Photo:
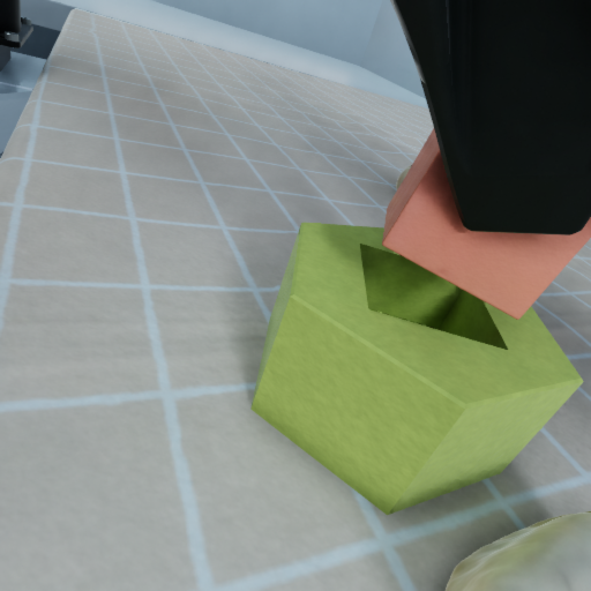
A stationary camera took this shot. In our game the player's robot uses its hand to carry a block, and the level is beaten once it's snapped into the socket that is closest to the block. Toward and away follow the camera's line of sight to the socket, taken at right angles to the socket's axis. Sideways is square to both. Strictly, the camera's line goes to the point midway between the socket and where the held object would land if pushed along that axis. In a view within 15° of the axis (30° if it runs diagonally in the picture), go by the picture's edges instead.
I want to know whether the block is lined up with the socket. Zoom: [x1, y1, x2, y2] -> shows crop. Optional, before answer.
[340, 180, 580, 420]
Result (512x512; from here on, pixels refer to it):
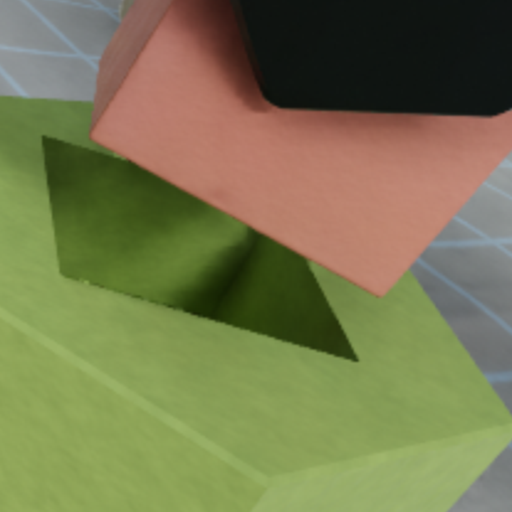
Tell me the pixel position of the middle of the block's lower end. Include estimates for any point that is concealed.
(220, 165)
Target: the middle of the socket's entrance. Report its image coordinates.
(183, 236)
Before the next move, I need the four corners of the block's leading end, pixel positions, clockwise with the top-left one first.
(97, 61), (324, 184), (383, 302), (83, 141)
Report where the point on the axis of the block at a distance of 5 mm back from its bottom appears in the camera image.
(245, 130)
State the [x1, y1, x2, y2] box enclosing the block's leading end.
[83, 61, 383, 302]
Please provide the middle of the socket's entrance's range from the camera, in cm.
12.2 cm
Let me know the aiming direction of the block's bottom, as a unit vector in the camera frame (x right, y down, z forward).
[-0.42, 0.78, 0.47]
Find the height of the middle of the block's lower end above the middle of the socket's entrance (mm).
10 mm
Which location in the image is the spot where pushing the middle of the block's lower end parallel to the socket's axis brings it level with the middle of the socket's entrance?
(181, 236)
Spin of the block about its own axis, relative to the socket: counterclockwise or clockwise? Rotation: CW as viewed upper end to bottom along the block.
clockwise
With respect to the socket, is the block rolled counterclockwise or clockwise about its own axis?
clockwise
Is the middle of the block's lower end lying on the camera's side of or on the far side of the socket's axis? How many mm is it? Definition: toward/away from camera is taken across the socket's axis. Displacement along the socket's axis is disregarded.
0 mm
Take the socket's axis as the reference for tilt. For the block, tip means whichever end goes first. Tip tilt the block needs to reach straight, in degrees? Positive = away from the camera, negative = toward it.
+6°
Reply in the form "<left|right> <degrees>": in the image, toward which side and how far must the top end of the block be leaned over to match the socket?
left 6
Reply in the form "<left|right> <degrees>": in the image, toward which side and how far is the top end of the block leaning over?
right 6
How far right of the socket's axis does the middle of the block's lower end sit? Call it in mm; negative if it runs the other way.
0
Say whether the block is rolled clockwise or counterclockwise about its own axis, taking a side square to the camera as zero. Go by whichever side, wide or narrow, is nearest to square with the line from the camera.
counterclockwise
